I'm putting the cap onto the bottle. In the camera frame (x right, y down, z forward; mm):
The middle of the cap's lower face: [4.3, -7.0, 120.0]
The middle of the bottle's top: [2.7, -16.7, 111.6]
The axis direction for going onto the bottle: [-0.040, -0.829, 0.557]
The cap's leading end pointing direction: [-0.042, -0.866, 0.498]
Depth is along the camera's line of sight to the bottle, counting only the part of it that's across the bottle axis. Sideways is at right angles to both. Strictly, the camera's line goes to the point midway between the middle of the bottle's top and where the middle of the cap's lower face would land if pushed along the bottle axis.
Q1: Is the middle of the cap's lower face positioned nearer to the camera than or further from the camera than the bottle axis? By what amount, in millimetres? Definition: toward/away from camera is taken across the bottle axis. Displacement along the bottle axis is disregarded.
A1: further, 12.5 mm
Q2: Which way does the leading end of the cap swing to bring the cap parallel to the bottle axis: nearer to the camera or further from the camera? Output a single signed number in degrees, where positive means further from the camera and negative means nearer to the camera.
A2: +4.0
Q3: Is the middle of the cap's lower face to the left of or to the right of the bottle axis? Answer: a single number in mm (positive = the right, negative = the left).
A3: +0.5
